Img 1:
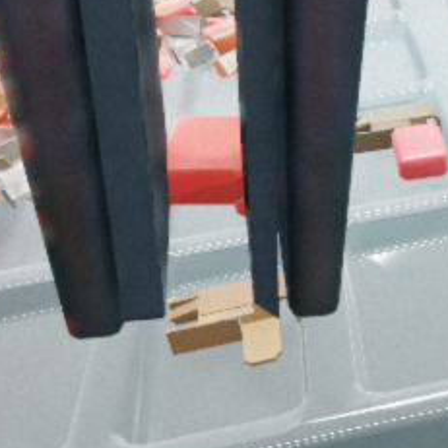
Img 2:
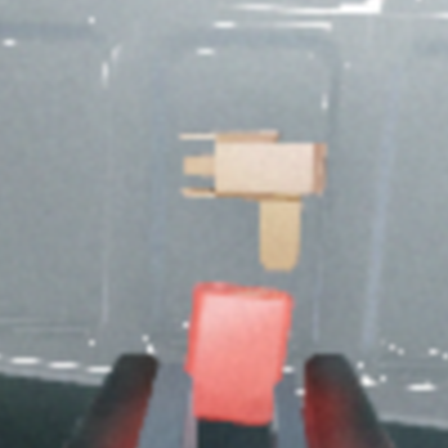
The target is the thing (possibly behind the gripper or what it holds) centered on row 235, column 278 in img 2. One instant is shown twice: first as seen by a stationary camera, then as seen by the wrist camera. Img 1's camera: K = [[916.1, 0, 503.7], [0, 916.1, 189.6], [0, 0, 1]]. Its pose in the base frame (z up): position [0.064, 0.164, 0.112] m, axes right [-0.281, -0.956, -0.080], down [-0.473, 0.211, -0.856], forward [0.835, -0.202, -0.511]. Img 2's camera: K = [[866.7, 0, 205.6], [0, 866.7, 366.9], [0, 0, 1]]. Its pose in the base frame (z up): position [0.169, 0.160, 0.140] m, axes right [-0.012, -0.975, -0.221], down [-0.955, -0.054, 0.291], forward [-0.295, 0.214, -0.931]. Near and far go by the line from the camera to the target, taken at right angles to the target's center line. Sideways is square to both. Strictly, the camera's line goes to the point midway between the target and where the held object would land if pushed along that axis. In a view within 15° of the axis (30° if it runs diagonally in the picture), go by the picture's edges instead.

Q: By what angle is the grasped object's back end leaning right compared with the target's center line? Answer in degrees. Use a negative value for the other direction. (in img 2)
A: 10

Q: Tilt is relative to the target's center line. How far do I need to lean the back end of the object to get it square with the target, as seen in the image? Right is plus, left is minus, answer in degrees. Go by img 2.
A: -10°

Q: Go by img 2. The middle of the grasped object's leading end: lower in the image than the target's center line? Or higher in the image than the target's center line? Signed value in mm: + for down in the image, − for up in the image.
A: 5.8

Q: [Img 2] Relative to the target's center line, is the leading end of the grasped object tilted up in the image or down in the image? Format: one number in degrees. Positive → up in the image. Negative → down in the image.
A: 2

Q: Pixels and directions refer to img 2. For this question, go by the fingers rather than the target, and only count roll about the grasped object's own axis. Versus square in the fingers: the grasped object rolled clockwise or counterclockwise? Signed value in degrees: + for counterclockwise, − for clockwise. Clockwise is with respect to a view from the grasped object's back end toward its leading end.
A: -7
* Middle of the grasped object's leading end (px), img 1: (209, 180)
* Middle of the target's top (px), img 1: (261, 339)
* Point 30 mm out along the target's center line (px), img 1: (197, 111)
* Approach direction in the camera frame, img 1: [0.08, 0.86, 0.51]
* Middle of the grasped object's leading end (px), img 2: (236, 345)
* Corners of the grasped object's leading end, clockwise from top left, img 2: (197, 277), (291, 289), (273, 410), (183, 399)
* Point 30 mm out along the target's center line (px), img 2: (225, 292)
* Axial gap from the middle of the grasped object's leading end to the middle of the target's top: 25.1 mm
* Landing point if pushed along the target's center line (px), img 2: (277, 286)
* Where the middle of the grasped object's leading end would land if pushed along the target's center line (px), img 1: (263, 371)

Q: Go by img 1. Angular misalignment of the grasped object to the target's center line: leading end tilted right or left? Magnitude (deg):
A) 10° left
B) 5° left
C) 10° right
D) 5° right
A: A
